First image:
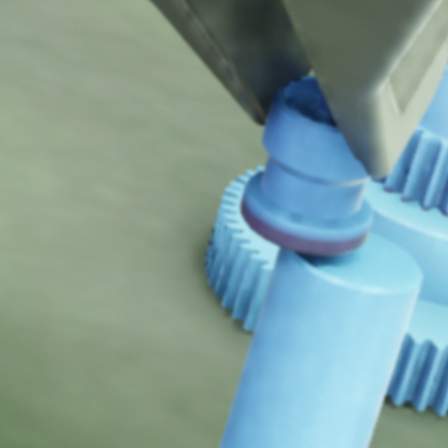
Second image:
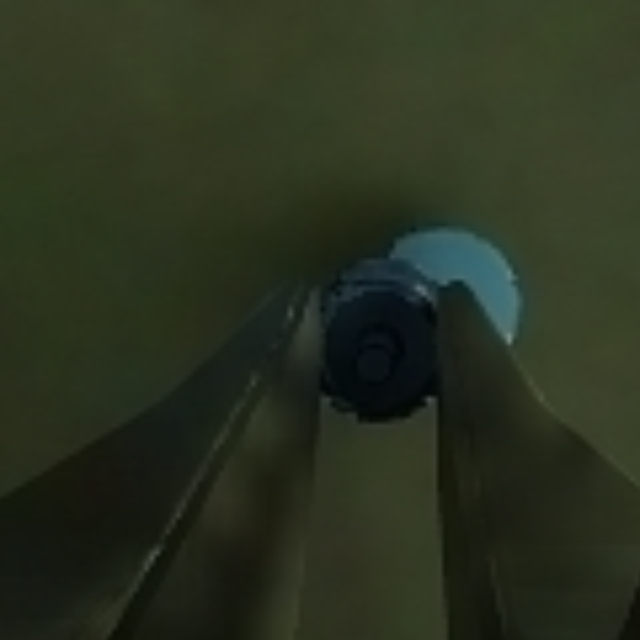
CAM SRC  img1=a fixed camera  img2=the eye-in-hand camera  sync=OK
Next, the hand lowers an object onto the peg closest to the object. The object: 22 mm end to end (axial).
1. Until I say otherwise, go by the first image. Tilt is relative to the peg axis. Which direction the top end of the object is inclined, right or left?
It is inclined to the left.
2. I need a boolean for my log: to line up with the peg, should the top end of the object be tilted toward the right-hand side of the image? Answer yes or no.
yes
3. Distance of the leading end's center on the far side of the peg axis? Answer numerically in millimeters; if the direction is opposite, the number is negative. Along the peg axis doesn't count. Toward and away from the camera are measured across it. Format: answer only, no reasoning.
+0.1
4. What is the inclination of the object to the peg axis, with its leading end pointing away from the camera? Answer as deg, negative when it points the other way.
+4
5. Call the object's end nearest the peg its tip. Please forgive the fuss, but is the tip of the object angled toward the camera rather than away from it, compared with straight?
No
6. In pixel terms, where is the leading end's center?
[303, 224]
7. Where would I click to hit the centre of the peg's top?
[353, 254]
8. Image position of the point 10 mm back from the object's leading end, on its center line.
[323, 143]
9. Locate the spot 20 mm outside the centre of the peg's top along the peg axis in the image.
[405, 89]
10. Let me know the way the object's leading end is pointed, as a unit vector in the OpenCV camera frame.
[-0.21, 0.88, 0.43]
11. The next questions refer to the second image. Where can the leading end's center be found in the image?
[384, 327]
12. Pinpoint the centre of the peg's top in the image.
[441, 305]
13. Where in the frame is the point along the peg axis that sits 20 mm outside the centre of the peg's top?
[444, 316]
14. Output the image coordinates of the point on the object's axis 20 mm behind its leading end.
[375, 360]
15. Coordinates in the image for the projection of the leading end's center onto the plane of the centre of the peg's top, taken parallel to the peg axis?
[384, 326]
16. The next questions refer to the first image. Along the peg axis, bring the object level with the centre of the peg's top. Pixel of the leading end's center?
[299, 236]
